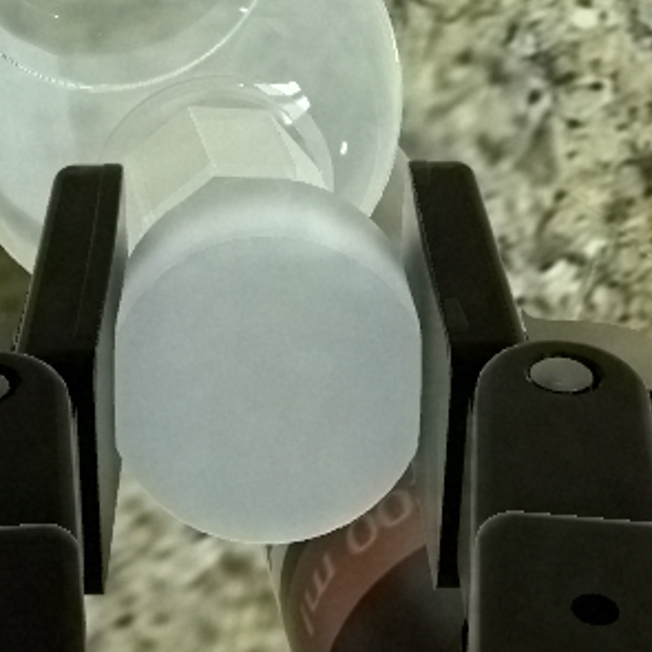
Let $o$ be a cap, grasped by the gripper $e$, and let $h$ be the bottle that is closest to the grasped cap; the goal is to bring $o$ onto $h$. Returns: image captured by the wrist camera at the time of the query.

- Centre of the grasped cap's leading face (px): (264, 323)
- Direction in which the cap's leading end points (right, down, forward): [-0.03, -0.18, 0.98]
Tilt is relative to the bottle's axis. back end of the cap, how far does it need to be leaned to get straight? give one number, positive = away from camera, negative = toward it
+13°
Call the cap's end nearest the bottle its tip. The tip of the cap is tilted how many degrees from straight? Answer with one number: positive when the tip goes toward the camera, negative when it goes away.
-13°
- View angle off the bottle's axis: 29°
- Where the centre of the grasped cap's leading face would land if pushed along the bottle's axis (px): (233, 246)
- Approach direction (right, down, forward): [-0.20, -0.34, 0.92]
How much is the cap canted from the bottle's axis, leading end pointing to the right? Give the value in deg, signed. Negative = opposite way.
6
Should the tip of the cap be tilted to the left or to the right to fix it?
The tip should be tilted to the left.
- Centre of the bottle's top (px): (241, 261)
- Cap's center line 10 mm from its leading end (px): (266, 360)
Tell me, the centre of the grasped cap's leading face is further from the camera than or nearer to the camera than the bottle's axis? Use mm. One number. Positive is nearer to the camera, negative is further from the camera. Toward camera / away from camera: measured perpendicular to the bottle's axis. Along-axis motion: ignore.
2.0
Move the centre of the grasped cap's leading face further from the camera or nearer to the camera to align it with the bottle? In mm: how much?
2.0 mm further
